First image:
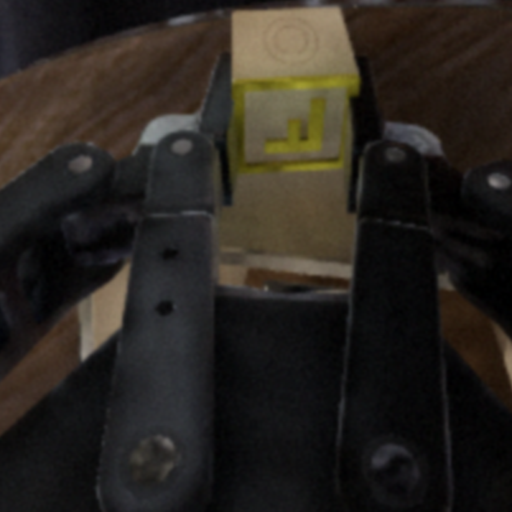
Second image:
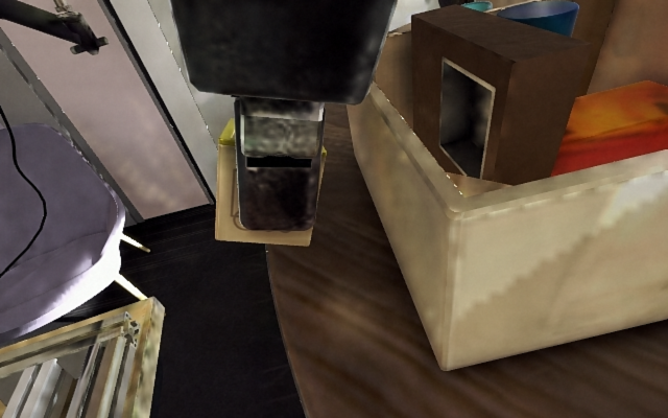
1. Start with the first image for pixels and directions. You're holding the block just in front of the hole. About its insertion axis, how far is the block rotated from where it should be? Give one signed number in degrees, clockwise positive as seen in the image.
-12°
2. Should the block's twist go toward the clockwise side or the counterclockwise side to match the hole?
clockwise
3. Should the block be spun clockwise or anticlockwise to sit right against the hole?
clockwise
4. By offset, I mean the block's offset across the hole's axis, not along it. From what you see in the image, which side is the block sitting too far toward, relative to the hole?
The left
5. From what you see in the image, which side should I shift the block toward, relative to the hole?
The right
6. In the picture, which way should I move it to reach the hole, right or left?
right
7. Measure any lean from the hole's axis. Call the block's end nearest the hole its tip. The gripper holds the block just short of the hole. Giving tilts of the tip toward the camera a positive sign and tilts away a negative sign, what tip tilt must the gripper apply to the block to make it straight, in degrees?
+23°
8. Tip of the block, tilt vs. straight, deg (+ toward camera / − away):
-23°
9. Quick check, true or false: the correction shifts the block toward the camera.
True
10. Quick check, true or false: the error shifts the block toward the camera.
False
